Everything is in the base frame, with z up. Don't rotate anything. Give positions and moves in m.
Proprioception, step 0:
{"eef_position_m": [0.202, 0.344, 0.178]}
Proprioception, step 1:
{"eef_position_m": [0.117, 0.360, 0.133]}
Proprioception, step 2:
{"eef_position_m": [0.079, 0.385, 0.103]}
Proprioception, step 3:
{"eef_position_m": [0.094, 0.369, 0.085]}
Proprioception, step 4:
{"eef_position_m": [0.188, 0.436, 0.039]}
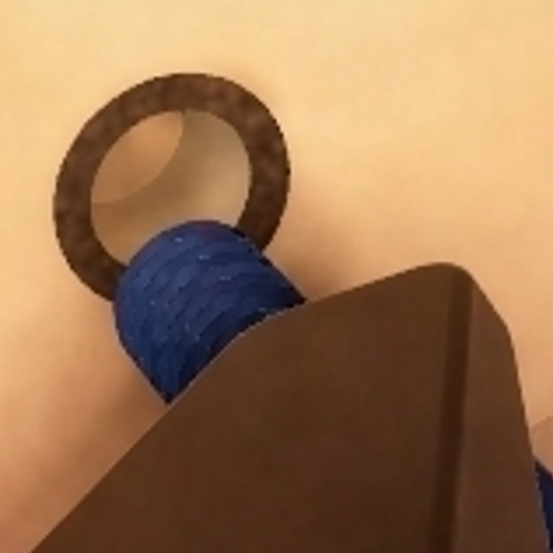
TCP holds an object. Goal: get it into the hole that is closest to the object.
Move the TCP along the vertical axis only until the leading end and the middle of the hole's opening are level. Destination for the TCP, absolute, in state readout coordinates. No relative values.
[0.188, 0.436, 0.037]
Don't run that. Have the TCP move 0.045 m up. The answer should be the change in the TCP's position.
[0.000, 0.000, 0.045]
